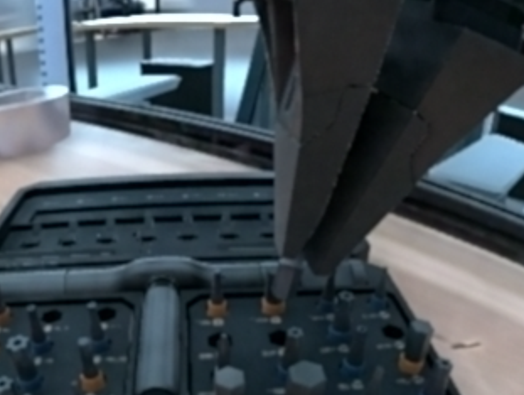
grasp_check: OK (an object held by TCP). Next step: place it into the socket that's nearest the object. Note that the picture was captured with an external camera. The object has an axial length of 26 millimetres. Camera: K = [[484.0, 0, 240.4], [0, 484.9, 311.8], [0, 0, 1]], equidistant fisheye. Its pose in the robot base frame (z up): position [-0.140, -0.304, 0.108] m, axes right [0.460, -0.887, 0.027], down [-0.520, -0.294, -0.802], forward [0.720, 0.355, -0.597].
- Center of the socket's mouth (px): (280, 337)
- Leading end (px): (282, 295)
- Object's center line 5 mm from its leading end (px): (287, 279)
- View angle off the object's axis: 72°
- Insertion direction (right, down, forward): [-0.03, 0.80, 0.60]
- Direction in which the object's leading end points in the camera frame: [-0.25, 0.90, 0.36]
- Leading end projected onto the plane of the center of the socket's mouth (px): (278, 333)
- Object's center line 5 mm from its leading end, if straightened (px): (283, 280)
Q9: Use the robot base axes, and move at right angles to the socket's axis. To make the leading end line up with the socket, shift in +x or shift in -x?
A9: -x
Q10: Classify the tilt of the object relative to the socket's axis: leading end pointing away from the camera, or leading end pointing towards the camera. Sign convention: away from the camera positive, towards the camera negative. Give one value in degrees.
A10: -16
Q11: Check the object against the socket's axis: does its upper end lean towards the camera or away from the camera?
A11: Away
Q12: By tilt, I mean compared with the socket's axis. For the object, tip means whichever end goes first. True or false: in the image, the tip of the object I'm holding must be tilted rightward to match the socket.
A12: True
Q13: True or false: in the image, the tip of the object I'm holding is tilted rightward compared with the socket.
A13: False
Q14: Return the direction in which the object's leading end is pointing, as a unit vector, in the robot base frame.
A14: [-0.32, 0.08, -0.94]
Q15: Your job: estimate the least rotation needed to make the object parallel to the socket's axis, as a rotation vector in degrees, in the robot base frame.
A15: [-5, -19, 0]
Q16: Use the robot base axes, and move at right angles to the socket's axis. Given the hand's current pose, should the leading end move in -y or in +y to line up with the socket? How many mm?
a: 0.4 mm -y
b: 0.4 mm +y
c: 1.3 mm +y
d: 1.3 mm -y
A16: d
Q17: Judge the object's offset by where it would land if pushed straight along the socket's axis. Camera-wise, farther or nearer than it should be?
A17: Farther
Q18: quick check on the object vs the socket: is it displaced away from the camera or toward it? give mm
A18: away from the camera, 1.8 mm
